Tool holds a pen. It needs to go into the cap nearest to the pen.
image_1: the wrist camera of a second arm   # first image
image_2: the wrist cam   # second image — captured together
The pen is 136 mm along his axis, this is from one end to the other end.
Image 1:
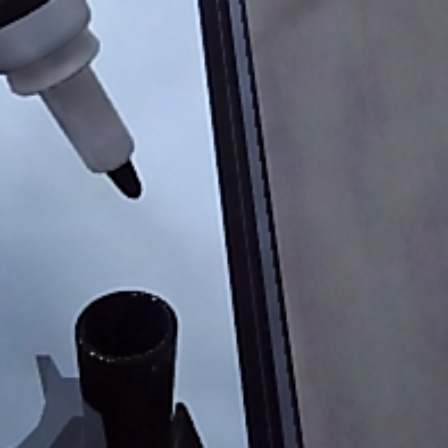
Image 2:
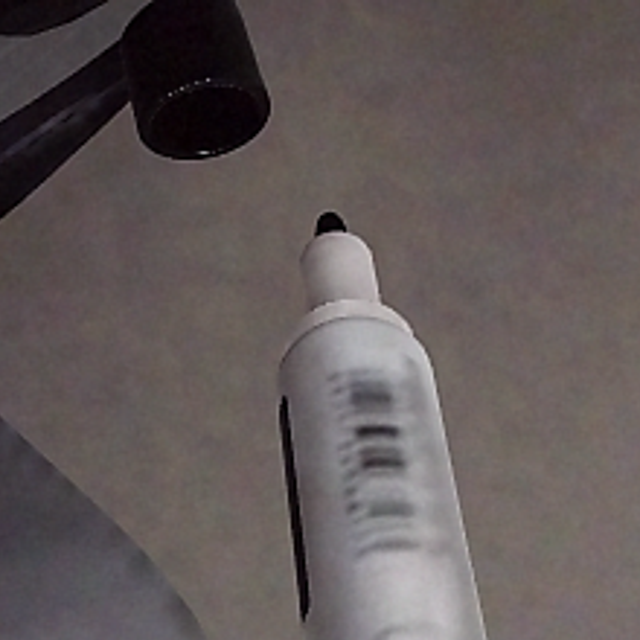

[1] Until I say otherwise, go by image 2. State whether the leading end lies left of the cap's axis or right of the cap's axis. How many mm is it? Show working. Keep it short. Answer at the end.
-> Leading end at [328, 217], cap at [205, 122]
Gap along the axis ≈ 14.6 mm
Pushed straight in, it lands at [293, 98]
Its miss has a component of 90.6 px right
Scale that way ≈ 9.46 px/mm
Offset = 90.6 / 9.46 = 9.6 mm
Answer: Right, 9.6 mm
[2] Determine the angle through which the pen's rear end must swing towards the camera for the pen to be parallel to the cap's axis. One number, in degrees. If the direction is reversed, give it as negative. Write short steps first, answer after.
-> If it were straight, the pen would be seen about 61° from end-on
It's seen about 34° from end-on
Its rear end leans 61 - 34 = 27° towards the camera, so its leading end points away from the camera
Answer: -27
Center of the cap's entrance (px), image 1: [126, 323]
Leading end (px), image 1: [137, 197]
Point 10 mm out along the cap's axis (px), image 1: [126, 265]
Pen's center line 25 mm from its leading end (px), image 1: [47, 51]
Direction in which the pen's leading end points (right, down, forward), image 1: [0.40, 0.80, 0.45]
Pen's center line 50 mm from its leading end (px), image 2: [379, 544]
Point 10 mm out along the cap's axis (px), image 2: [228, 203]
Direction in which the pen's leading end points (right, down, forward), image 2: [-0.14, -0.73, 0.67]
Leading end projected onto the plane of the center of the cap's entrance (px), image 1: [137, 278]
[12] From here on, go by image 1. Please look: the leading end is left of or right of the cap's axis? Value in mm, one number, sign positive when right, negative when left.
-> +1.5
